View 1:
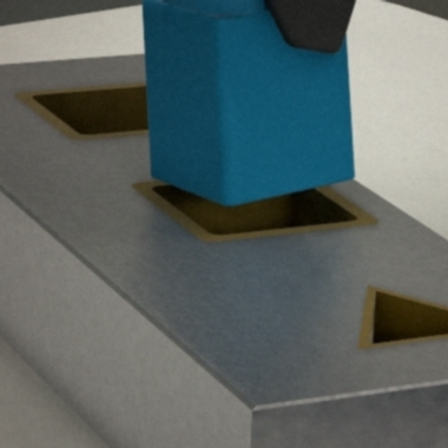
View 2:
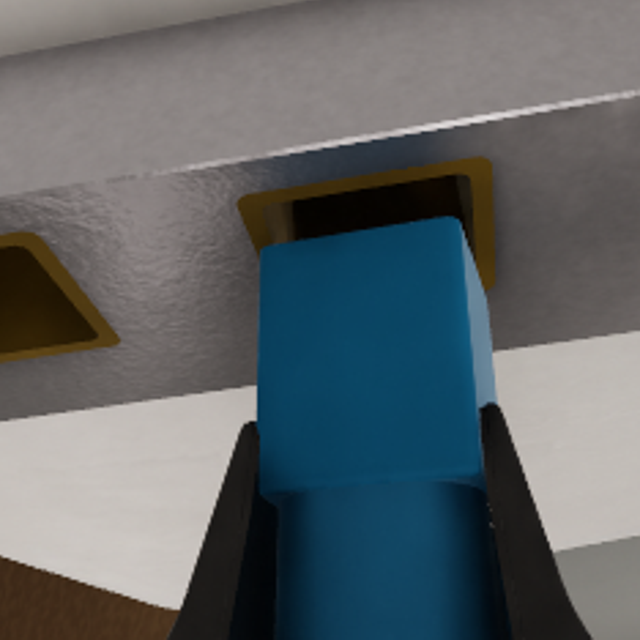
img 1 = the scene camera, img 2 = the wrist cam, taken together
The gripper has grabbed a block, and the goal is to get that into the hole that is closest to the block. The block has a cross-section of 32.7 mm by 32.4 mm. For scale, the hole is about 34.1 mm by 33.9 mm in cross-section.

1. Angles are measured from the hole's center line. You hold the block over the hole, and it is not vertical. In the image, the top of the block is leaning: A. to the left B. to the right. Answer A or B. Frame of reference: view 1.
A
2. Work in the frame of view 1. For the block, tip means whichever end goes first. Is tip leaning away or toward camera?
toward
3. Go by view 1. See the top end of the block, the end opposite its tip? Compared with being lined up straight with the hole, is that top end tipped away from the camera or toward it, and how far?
Away from the camera, 2 degrees.
